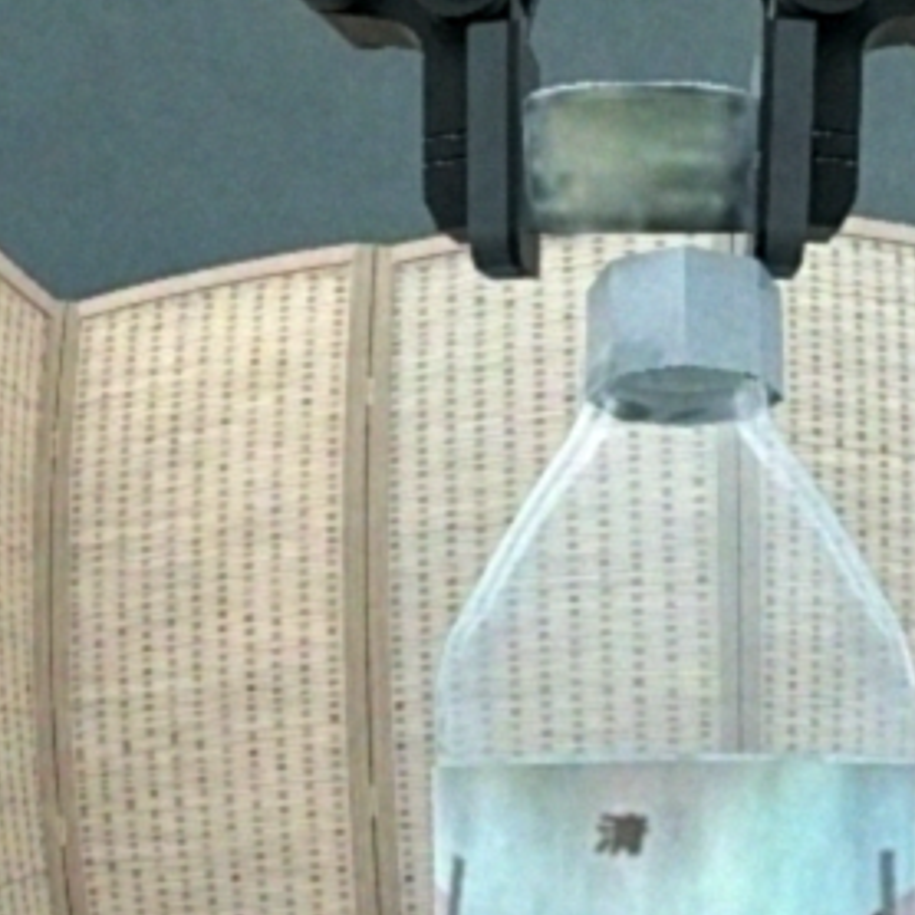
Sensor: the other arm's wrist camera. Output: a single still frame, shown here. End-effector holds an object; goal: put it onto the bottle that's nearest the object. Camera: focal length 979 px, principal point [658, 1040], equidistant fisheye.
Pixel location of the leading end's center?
[640, 227]

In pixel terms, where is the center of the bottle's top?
[684, 287]

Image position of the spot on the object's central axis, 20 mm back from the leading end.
[640, 98]

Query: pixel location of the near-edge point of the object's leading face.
[636, 234]

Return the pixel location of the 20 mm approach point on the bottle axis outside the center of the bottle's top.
[681, 175]

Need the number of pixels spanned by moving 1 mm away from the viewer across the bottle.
2.9

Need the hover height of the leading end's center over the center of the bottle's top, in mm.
10.2 mm

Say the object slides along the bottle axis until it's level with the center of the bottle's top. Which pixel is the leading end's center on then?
[641, 286]

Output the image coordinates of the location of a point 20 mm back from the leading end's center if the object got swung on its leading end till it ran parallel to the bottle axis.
[639, 123]

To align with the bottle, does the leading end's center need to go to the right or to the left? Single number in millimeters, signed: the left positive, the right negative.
-5.8

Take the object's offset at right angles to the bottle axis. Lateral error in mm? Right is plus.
-5.8 mm

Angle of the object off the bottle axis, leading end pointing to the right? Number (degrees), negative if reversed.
-1

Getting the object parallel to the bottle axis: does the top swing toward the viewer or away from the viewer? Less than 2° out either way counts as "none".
Away
